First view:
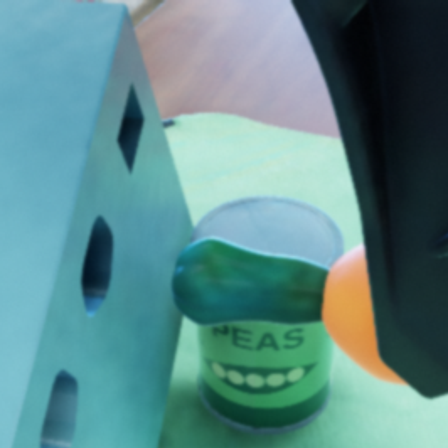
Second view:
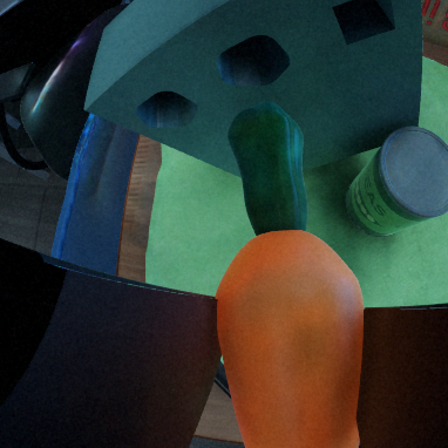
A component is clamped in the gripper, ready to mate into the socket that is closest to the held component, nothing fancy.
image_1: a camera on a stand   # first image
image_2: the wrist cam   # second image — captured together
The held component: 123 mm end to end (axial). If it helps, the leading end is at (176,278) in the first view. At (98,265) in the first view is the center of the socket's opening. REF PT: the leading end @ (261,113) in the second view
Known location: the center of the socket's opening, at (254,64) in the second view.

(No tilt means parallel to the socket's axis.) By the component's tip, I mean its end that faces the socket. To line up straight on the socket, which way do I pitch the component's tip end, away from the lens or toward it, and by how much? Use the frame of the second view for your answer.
Toward the lens, 2.9°
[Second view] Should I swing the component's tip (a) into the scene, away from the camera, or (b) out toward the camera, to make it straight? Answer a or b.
b
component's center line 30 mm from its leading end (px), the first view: (326,294)
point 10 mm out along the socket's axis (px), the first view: (144,270)
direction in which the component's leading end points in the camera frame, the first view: [-0.95, -0.09, 0.30]
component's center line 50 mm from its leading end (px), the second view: (292,331)
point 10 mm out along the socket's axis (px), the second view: (259,91)
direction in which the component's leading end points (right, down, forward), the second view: [-0.13, -0.94, 0.32]
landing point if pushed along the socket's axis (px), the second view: (251,65)
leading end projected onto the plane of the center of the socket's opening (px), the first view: (97,268)
